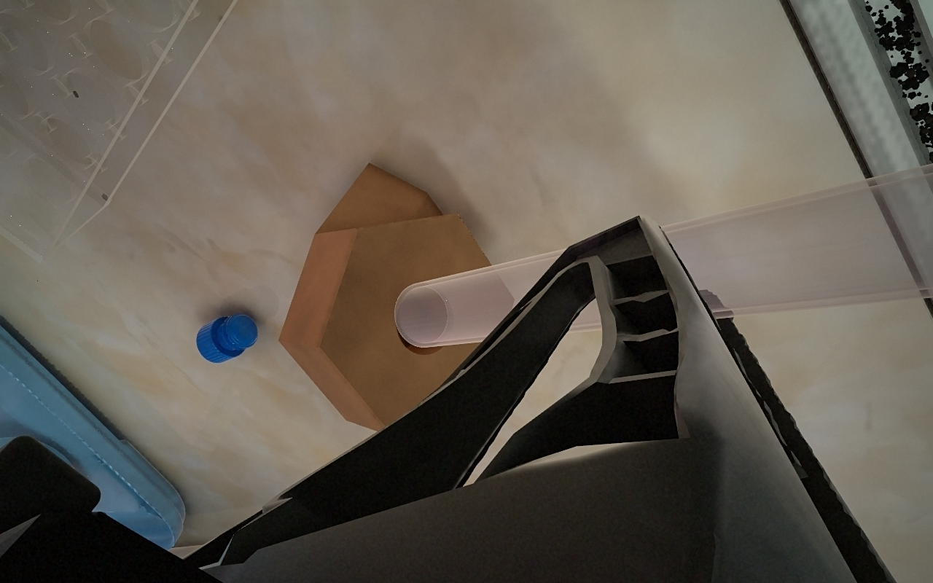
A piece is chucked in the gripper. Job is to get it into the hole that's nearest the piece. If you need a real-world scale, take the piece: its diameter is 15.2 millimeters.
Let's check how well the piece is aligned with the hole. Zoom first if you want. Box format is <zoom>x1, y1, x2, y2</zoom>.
<zoom>270, 170, 530, 430</zoom>
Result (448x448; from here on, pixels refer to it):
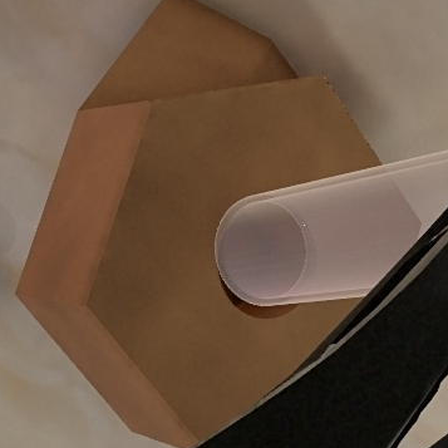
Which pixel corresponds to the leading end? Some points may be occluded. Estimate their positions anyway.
(263, 250)
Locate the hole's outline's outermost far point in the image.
(316, 264)
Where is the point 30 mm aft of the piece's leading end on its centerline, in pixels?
(393, 228)
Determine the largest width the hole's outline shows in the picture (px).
116 px
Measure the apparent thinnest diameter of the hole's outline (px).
99 px
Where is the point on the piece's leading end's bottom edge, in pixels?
(262, 306)
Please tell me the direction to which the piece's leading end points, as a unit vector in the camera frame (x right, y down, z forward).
[-0.55, 0.11, 0.83]
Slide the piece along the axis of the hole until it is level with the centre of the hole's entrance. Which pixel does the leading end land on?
(252, 249)
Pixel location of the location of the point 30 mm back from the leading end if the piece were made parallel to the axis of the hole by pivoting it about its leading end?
(398, 258)
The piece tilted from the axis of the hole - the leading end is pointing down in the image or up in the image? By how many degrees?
down, 7 degrees
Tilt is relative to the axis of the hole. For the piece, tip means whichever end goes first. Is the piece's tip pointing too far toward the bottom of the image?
Yes
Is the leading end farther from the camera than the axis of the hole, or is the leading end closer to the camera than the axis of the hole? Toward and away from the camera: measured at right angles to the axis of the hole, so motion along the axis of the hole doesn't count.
closer
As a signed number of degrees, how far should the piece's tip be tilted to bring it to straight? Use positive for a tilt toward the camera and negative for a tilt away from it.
+2°
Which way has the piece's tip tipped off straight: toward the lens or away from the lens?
Away from the lens, by 2°.
